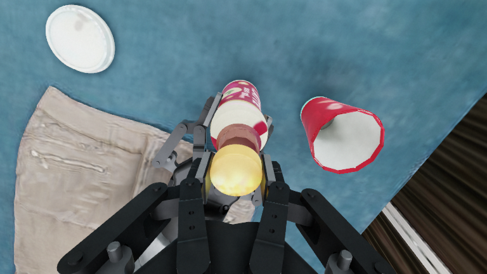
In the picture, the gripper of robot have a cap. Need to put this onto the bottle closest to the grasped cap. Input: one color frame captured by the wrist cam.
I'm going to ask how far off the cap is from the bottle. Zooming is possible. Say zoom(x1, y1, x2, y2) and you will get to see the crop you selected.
zoom(180, 110, 280, 210)
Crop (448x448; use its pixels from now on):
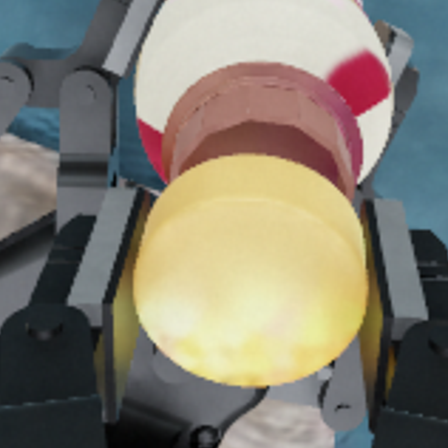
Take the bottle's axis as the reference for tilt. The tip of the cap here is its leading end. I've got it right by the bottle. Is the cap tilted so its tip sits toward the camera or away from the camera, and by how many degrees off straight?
Tip toward the camera, 3°
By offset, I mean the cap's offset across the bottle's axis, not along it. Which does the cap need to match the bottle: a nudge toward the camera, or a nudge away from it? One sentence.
It needs a nudge toward the camera.
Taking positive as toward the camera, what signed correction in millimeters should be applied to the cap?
+7.5 mm
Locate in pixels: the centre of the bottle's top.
(260, 199)
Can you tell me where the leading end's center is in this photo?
(256, 242)
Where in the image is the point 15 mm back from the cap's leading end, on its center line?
(252, 295)
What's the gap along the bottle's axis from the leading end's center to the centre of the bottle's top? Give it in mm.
2.3 mm
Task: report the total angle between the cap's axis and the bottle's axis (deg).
3°
